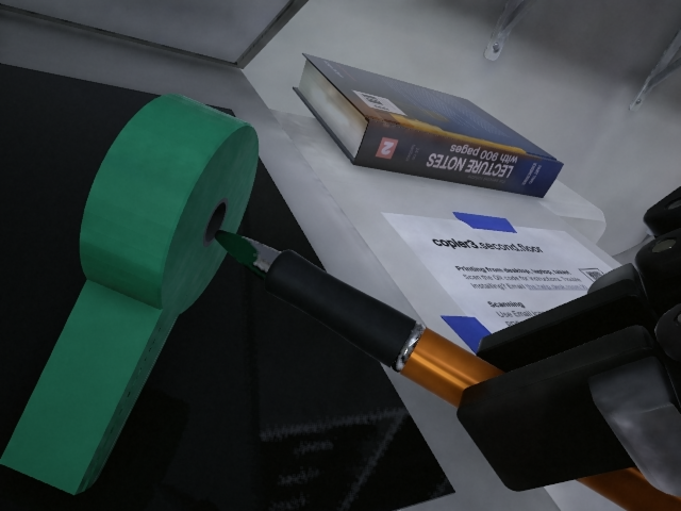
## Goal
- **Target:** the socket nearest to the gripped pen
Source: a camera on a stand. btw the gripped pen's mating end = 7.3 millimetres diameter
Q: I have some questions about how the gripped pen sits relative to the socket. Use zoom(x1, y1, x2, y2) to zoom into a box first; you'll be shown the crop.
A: zoom(190, 160, 350, 320)
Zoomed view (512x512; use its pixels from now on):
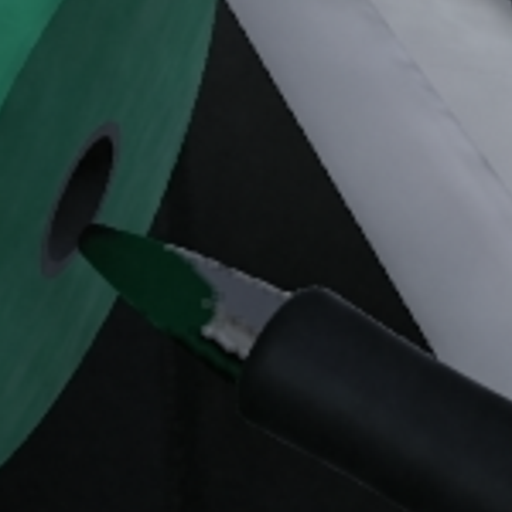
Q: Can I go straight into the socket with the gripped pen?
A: No. Tilt the gripped pen's back end 7° up in the image and 11° away from the camera, pivoting on its leading end. Shift the gripped pen 2.6 mm up in the image and 3.2 mm away from the camera. Then slide it straight in.
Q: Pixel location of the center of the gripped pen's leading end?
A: (86, 236)
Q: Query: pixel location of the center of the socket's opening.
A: (81, 199)
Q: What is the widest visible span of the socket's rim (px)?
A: 137 px
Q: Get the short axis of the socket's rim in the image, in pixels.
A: 38 px
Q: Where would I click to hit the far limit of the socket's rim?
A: (98, 207)
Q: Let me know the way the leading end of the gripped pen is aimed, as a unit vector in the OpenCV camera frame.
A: [-0.85, -0.48, 0.21]
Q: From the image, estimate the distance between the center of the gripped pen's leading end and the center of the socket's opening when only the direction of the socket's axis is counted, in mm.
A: 2.4 mm
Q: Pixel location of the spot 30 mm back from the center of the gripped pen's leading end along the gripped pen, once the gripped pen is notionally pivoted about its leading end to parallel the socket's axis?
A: (440, 384)
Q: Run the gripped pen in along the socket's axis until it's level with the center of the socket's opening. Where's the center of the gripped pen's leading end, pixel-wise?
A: (58, 225)
